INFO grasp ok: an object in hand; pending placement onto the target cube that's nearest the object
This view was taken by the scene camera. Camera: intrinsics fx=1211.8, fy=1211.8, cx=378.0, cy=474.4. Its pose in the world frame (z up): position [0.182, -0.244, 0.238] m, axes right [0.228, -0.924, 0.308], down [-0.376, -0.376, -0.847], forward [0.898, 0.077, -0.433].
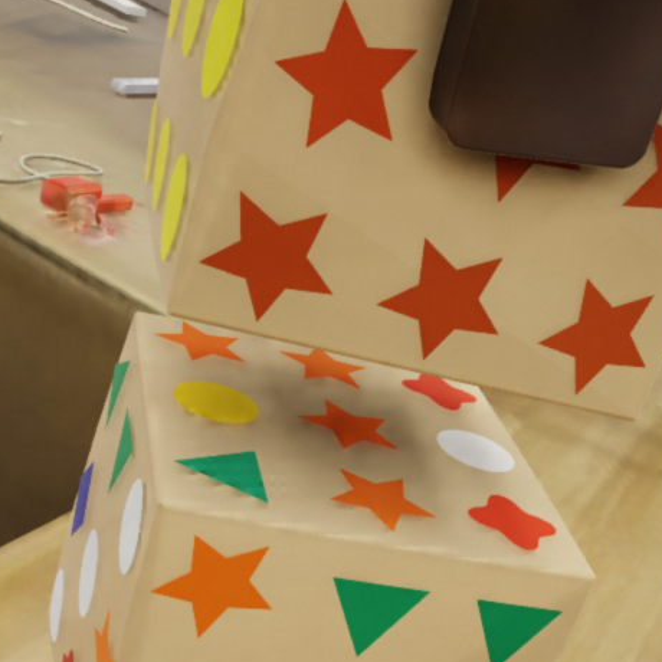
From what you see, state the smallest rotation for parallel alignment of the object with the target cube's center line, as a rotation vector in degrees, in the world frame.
[2, -4, 0]
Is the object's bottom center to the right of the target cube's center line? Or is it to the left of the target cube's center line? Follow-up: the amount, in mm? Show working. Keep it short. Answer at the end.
Bottom at (363, 300), target cube at (350, 425)
Gap along the axis ≈ 18.9 mm
Pushed straight on, it lands at (320, 428)
Its miss has a component of 27.3 px left
Scale that way ≈ 7.34 px/mm
Offset = 27.3 / 7.34 = 3.7 mm
Answer: left, 3.7 mm
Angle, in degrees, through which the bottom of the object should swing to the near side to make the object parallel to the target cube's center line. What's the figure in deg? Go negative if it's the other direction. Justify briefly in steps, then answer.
If it were straight, the object would be seen about 72° from end-on
It's seen about 76° from end-on
Its top leans 76 - 72 = 4° to the far side, so its bottom points to the near side
Answer: -4
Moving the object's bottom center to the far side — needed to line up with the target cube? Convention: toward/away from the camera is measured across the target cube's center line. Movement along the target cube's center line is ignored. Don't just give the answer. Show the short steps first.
Bottom at (363, 300), target cube at (350, 425)
Gap along the axis ≈ 18.9 mm
Pushed straight on, it lands at (320, 428)
Its miss has a component of 12.0 px to the near side
Scale that way ≈ 3.0 px/mm
Offset = 12.0 / 3.0 = 4.0 mm
Answer: yes
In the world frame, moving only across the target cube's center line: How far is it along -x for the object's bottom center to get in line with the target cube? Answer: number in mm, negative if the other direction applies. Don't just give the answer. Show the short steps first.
Move right ≈ 3.7 mm, along [0.14, -0.99, 0.00]
Move to the far side ≈ 4.0 mm, along [0.99, 0.14, 0.00]
x: 3.7 × 0.14 + 4.0 × 0.99 = 4.5 mm
Answer: -4.5
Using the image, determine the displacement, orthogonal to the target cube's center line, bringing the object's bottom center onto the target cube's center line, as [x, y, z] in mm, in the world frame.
[4.5, -3.1, 0.0]
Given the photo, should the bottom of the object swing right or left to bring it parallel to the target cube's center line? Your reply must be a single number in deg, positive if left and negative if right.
1
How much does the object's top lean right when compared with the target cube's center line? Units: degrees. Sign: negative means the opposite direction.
-1
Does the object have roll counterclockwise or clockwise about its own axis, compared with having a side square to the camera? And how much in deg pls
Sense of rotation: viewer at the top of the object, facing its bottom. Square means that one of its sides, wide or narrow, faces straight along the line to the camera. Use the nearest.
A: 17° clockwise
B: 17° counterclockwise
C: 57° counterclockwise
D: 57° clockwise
B
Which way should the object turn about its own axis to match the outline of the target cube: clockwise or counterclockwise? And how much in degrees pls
counterclockwise, 1°
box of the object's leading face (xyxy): [138, 194, 638, 430]
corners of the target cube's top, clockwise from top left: (137, 302), (477, 375), (603, 571), (160, 500)
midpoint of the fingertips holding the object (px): (430, 55)
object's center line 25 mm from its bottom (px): (424, 107)
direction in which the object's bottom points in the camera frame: [-0.30, 0.88, 0.36]
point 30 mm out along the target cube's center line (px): (420, 222)
